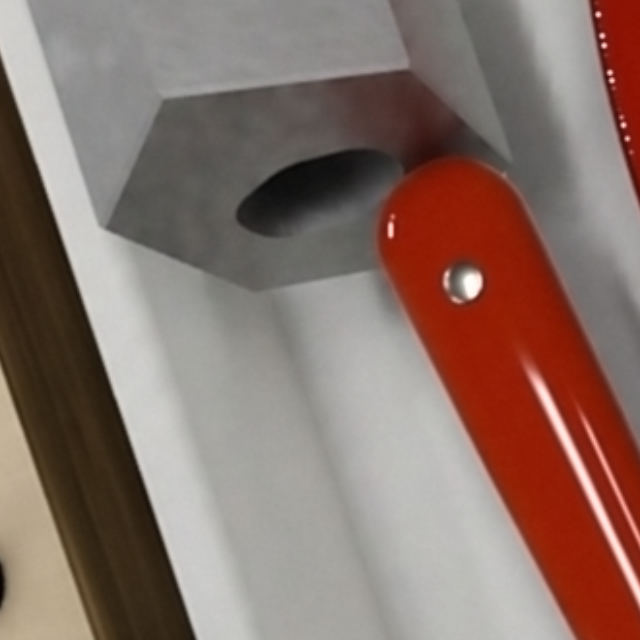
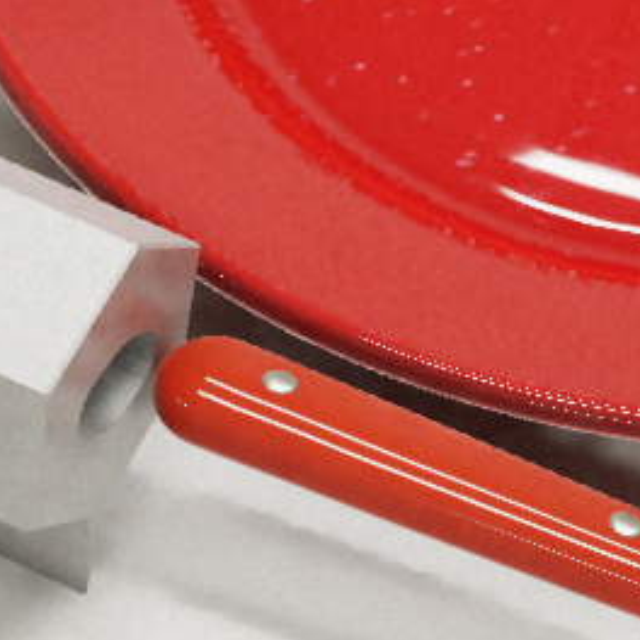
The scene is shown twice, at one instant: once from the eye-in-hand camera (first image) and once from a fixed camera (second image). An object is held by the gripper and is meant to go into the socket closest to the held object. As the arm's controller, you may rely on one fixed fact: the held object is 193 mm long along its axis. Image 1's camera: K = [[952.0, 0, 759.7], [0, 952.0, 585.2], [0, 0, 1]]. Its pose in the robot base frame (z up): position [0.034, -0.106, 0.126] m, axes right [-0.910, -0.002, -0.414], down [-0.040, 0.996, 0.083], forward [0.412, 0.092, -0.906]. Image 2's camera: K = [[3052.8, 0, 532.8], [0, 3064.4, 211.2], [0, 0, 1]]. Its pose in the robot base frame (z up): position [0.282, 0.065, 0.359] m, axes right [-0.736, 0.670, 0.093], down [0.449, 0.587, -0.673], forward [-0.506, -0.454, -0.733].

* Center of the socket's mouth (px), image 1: (321, 195)
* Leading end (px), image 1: (423, 171)
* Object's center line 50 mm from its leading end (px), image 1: (605, 547)
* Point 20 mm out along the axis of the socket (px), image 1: (374, 352)
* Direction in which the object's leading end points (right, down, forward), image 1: [-0.44, -0.90, 0.05]
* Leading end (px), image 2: (158, 368)
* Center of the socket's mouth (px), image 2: (117, 386)
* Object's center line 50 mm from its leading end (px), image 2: (498, 505)
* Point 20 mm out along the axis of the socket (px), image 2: (250, 445)
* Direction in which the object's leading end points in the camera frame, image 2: [-0.93, -0.36, 0.12]
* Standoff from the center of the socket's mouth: 0 mm
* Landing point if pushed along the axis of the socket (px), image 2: (156, 367)
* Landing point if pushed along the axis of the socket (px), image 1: (422, 169)
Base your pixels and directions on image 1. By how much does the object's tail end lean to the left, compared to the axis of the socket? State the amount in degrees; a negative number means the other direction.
-6
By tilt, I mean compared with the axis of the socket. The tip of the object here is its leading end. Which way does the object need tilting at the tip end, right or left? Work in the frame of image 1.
Right
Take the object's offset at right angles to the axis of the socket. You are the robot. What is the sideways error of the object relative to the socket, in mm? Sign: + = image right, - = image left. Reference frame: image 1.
+12 mm
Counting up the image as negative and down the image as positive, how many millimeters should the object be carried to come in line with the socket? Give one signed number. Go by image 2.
+4 mm
